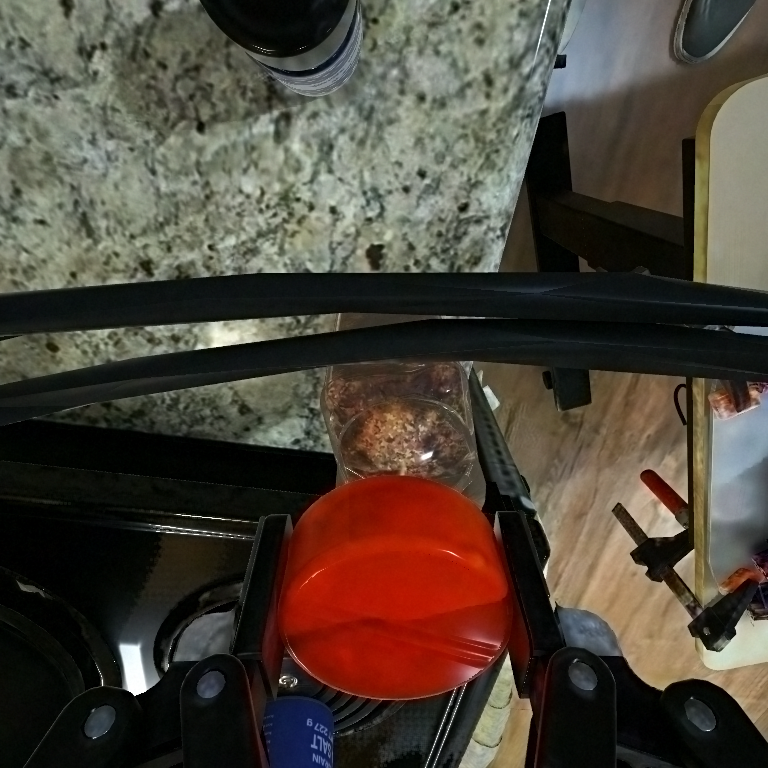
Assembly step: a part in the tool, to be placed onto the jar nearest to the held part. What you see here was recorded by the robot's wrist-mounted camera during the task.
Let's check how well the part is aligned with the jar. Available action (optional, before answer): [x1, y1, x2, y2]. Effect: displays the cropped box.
[140, 320, 550, 730]
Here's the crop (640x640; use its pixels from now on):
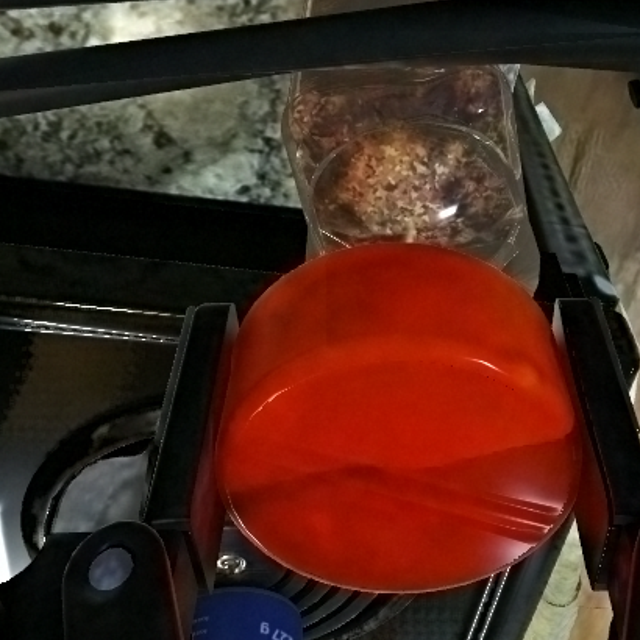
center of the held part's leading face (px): (395, 372)
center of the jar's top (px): (422, 276)
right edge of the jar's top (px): (541, 266)
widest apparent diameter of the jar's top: 236 px
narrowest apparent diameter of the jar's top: 185 px
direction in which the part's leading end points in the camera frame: [-0.01, -0.45, 0.89]
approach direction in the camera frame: [-0.02, -0.46, 0.89]
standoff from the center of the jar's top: 31.0 mm
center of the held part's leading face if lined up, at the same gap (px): (434, 392)
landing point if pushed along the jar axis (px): (389, 257)
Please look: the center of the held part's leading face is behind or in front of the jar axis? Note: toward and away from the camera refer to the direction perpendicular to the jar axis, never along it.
in front
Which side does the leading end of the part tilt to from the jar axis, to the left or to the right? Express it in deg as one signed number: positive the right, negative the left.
1
